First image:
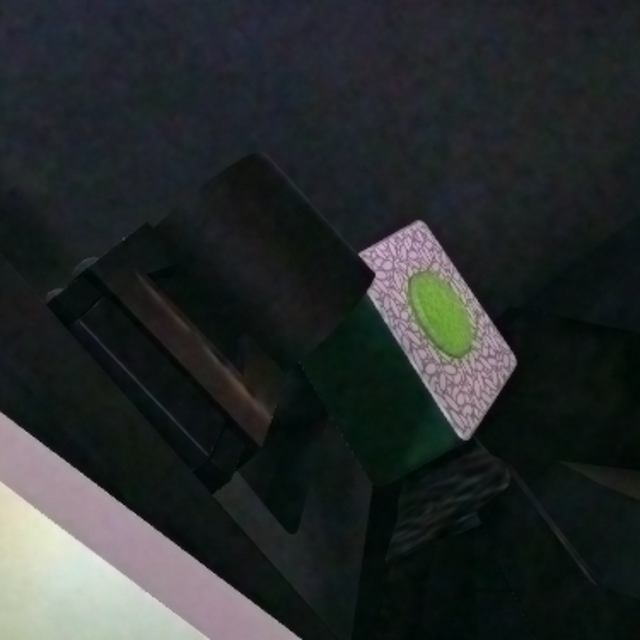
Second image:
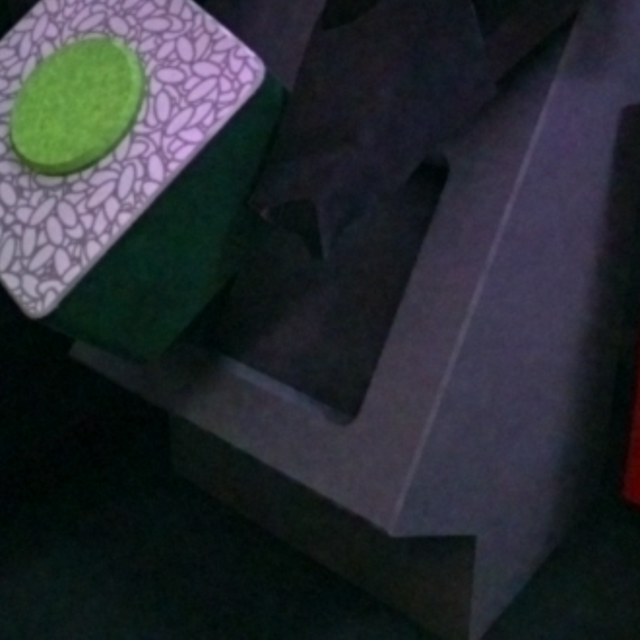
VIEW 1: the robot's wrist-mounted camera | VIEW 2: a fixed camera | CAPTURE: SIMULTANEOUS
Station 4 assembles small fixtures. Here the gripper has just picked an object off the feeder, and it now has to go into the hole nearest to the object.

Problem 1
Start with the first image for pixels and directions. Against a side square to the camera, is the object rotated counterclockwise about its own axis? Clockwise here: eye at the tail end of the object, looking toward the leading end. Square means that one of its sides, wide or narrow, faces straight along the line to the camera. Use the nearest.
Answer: yes
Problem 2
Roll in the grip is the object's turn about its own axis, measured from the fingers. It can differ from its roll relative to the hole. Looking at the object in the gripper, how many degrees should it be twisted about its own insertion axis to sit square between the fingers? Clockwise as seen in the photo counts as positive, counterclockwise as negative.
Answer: -16°
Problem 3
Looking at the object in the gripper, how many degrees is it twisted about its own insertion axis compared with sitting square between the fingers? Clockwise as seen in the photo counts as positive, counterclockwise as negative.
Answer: 16°
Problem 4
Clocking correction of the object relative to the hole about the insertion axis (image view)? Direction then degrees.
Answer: CCW 18 deg
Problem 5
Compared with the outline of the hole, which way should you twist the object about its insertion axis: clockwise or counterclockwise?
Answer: Twist it counterclockwise.
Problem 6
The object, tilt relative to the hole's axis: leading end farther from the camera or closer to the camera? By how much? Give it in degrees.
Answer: 11 deg farther
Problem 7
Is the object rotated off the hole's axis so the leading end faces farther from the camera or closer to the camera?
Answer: farther
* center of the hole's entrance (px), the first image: [259, 394]
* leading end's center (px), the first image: [364, 363]
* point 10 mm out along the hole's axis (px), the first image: [295, 373]
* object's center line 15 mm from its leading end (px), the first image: [417, 330]
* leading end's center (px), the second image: [168, 182]
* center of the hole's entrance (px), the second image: [296, 249]
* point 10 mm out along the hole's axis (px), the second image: [257, 233]
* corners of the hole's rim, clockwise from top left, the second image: [251, 97], [457, 153], [351, 432], [154, 334]
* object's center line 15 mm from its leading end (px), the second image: [103, 132]
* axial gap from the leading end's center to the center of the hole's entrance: 25.0 mm
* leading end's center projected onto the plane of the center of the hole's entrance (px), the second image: [275, 228]
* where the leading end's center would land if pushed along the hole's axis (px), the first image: [272, 418]
